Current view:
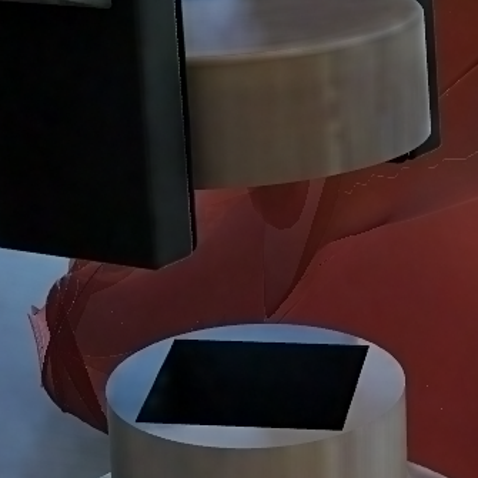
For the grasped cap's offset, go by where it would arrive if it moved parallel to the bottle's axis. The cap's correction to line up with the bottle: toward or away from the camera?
Toward
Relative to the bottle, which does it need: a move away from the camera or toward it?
toward
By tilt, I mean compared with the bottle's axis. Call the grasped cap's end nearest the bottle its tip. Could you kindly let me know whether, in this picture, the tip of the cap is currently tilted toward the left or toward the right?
The tip is tilted toward the right.
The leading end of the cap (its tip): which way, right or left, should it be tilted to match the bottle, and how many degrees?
Left, 2°
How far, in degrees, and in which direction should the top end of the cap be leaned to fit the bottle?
2° to the right
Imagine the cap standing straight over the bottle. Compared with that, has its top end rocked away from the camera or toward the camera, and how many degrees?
Away from the camera, 6 degrees.
